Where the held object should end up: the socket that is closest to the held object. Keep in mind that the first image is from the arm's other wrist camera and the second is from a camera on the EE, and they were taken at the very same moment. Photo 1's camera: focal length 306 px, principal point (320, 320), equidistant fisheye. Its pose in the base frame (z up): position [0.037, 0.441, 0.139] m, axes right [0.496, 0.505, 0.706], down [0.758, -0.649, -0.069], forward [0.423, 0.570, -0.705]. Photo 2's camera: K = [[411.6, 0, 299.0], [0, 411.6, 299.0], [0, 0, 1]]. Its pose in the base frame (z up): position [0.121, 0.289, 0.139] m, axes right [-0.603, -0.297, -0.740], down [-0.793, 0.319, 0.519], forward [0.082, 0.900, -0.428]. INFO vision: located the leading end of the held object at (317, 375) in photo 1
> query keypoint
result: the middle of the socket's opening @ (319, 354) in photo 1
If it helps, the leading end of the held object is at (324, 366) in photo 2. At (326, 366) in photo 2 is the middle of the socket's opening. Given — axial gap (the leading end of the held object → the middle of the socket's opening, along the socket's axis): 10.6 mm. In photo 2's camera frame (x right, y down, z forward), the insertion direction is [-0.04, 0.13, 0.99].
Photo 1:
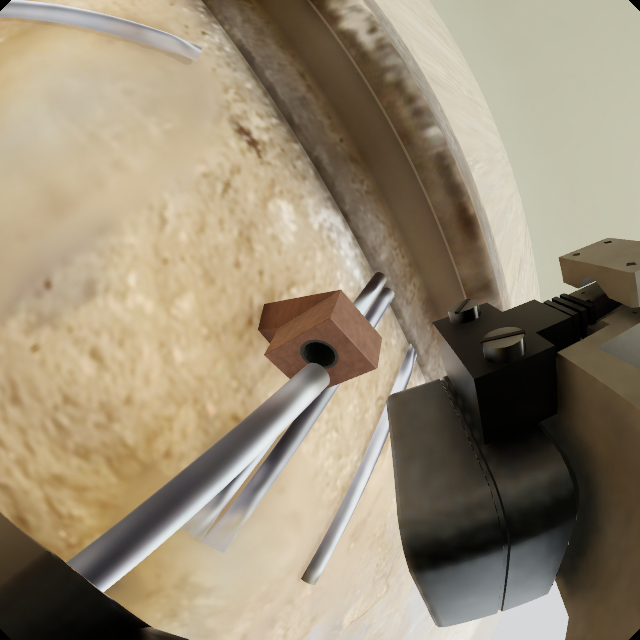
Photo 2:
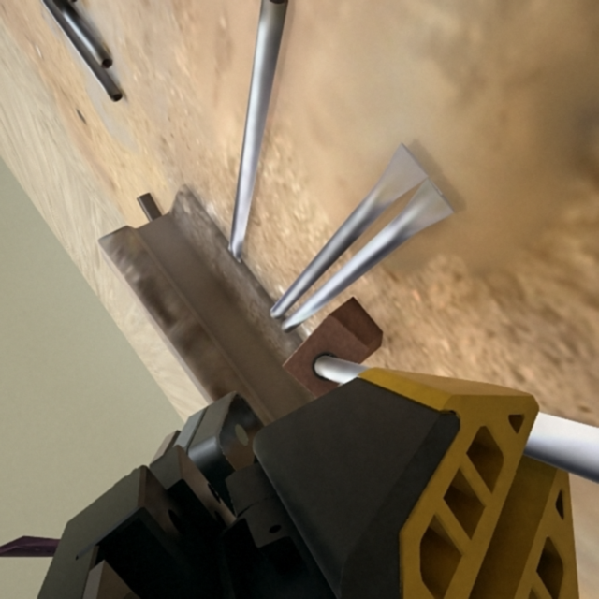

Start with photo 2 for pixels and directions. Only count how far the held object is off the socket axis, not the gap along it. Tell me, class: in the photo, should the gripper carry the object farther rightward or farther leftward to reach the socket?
It should carry it farther rightward.
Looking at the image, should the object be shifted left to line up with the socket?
No
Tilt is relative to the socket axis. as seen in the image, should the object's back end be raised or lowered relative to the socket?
it should be raised.
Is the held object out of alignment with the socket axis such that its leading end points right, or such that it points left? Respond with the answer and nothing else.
left
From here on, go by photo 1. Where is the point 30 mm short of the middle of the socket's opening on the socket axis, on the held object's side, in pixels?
(297, 413)
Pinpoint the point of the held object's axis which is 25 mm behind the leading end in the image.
(276, 413)
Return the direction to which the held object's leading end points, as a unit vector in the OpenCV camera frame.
[0.53, -0.39, 0.75]
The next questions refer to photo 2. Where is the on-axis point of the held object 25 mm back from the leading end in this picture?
(346, 373)
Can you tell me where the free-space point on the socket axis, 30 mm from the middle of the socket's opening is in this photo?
(332, 368)
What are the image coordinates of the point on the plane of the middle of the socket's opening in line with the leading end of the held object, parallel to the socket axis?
(322, 365)
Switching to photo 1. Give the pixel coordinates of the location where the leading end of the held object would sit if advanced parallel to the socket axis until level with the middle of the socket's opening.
(323, 356)
